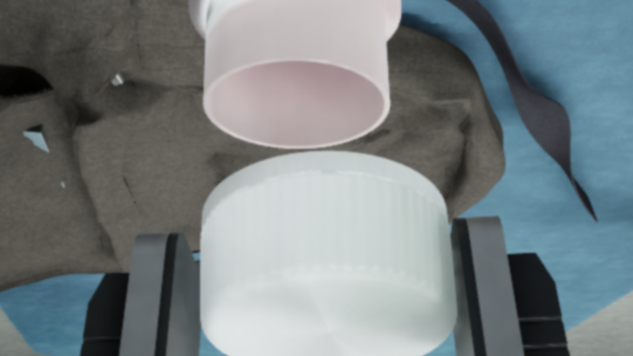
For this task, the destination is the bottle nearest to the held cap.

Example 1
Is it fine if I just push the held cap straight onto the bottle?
Not yet. Tilt the held cap's tail end 10° away from the camera, pivoting on its leading end. Move the held cap 4.6 mm left and 4.6 mm away from the camera. Then guide it straight on.

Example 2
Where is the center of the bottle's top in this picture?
(297, 108)

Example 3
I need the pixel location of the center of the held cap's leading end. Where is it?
(324, 221)

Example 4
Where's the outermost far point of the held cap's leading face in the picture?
(324, 277)

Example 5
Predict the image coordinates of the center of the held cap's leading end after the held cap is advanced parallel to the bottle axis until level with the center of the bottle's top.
(322, 96)
